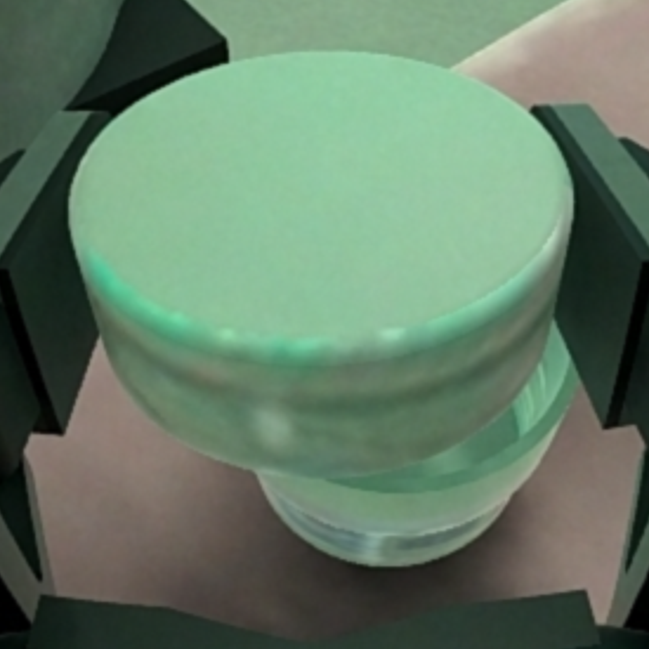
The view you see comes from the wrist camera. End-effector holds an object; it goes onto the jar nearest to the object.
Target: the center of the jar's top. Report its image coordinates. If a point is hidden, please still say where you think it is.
[398, 313]
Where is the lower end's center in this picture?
[324, 291]
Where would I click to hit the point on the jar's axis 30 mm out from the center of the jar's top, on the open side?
[410, 155]
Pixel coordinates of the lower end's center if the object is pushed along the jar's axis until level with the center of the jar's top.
[326, 323]
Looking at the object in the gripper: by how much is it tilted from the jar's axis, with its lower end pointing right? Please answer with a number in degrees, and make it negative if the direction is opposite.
1
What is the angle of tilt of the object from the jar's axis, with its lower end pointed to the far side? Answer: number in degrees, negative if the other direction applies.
-11
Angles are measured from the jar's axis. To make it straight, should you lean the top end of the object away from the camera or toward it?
toward
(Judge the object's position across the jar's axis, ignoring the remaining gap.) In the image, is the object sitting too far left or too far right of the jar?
Left
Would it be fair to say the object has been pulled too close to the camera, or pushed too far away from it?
pulled
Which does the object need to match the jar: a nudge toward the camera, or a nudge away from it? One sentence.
It needs a nudge away from the camera.
